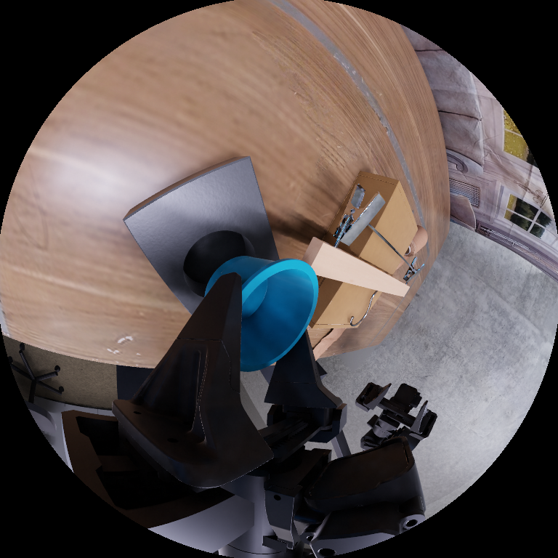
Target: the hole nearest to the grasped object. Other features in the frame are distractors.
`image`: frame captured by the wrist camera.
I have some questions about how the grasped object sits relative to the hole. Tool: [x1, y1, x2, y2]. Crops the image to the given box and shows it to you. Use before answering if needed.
[140, 180, 330, 370]
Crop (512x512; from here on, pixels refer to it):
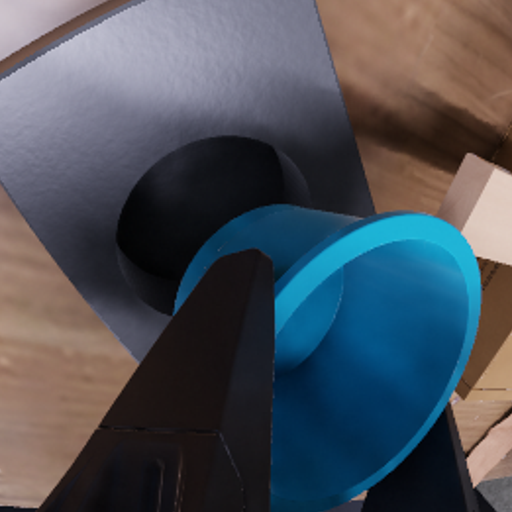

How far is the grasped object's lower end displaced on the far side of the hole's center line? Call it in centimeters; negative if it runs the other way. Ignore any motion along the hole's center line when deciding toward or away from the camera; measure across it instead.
+0.6

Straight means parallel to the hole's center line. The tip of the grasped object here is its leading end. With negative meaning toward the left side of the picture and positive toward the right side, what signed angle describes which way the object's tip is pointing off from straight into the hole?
-13°

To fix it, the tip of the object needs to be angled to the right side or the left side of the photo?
It needs to be angled to the right side.

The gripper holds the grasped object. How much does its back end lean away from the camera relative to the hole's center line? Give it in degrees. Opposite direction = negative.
-1

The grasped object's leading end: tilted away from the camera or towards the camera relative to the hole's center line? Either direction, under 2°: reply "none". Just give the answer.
none

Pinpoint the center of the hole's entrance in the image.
(218, 235)

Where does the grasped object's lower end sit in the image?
(265, 302)

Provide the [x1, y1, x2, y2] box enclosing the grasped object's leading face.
[173, 203, 343, 389]

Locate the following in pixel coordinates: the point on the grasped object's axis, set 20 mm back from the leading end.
(310, 336)

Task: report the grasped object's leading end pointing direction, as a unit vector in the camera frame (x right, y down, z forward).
[-0.68, -0.36, 0.64]

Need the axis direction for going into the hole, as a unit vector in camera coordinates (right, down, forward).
[-0.51, -0.51, 0.69]

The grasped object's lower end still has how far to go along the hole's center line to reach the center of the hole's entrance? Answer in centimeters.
3.1 cm

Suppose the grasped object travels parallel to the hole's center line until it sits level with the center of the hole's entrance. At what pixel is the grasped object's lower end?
(230, 246)

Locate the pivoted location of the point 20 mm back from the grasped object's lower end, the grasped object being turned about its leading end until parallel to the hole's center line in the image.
(296, 348)

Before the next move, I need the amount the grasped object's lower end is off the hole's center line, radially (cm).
0.6
